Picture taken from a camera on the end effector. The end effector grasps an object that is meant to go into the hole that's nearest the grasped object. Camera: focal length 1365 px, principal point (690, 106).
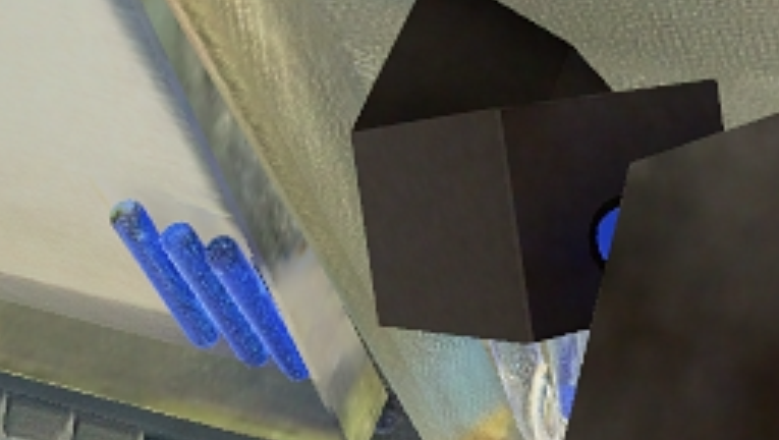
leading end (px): (610, 240)
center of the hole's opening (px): (624, 237)
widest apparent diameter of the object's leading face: 59 px
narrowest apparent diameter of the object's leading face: 39 px
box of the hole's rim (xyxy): [588, 195, 660, 280]
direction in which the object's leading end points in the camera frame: [-0.77, 0.16, 0.61]
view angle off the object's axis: 48°
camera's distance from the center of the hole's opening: 13.8 cm
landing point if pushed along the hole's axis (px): (591, 240)

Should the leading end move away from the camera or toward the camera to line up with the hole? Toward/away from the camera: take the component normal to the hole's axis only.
away

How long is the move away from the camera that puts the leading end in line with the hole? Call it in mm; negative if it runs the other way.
4.0

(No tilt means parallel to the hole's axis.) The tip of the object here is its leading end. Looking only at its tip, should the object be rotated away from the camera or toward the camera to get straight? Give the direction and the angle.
Away from the camera, 15°

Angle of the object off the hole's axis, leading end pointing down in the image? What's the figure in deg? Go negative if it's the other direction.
6

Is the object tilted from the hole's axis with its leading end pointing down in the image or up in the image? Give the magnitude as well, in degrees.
6° down
